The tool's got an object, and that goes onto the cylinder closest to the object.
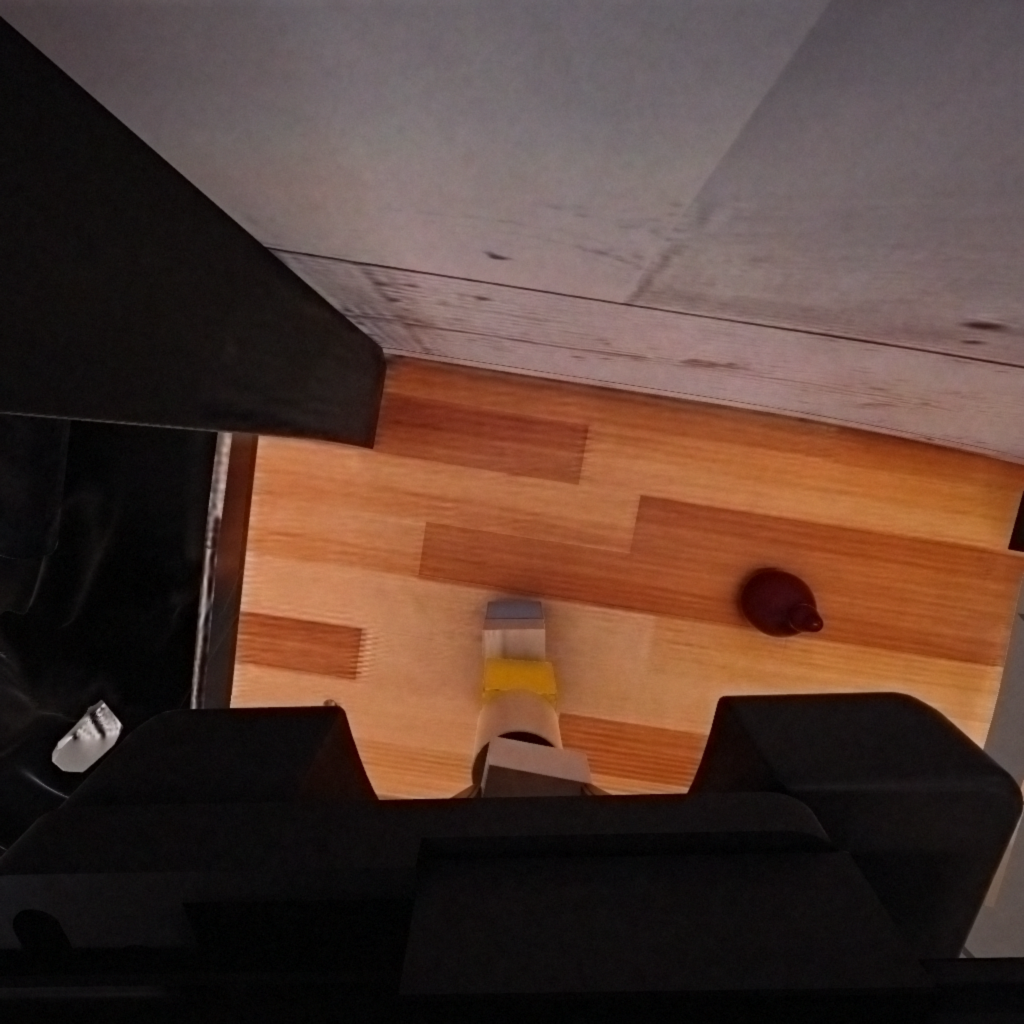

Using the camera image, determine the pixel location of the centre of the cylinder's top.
(518,775)
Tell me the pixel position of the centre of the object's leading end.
(529,787)
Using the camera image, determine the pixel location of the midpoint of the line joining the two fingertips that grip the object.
(527,796)
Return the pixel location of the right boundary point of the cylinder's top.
(567,774)
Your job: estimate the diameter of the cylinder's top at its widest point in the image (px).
96 px
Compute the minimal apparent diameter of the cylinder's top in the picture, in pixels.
90 px
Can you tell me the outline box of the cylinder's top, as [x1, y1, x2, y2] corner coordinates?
[470, 730, 566, 820]
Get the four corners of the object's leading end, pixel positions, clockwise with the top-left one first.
(490,734), (586,752), (566,839), (473,821)
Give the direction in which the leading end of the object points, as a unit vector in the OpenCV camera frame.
[0.01, -0.11, 0.99]
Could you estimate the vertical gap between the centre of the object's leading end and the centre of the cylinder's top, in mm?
5.1 mm
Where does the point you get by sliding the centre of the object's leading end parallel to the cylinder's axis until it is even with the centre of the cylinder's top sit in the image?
(528,777)
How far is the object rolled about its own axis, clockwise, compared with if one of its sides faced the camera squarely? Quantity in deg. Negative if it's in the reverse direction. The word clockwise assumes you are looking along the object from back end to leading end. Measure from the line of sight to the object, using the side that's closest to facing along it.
13.4
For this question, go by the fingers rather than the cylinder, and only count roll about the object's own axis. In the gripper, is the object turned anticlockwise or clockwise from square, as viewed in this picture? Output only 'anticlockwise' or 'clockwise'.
clockwise
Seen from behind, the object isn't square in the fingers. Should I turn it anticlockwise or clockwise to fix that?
anticlockwise
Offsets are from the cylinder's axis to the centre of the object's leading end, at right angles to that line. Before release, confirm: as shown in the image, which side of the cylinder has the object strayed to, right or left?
Right
